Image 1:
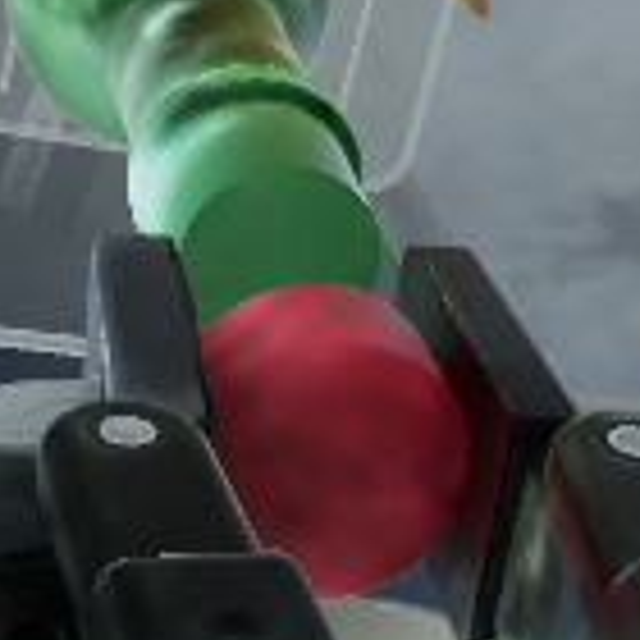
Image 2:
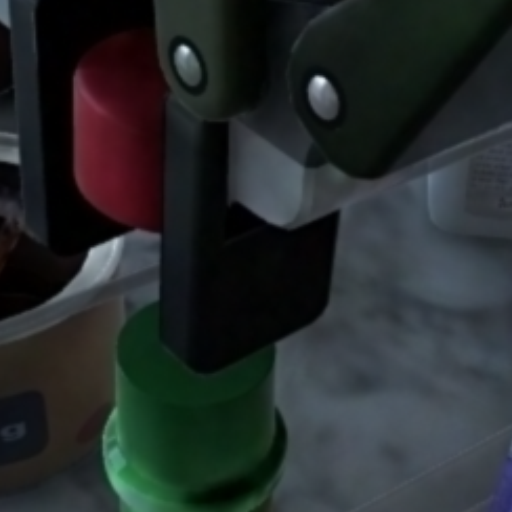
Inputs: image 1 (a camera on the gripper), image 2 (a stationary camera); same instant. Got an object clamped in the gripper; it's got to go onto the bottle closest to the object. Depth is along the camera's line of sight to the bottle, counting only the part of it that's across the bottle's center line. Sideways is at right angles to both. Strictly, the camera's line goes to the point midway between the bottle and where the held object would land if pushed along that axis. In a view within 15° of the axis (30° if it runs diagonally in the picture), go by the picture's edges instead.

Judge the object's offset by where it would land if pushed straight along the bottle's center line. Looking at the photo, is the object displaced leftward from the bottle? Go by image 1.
Yes
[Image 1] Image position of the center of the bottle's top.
[279, 263]
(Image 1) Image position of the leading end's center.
[301, 408]
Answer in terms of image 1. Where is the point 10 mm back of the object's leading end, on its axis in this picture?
[324, 462]
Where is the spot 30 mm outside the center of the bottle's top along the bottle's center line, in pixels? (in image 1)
[341, 420]
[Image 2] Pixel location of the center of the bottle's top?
[196, 346]
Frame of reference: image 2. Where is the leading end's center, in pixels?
[178, 176]
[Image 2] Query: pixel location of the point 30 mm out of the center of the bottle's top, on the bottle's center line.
[197, 170]
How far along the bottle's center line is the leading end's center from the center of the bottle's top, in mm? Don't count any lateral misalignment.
27 mm
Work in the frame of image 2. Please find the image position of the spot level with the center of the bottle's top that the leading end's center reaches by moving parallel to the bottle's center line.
[180, 335]
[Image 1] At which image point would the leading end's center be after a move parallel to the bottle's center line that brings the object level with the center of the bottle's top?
[250, 266]
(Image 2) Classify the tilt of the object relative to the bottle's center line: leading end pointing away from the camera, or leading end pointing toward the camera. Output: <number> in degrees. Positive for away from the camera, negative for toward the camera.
-3
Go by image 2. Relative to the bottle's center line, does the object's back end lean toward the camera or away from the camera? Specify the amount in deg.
away, 3°
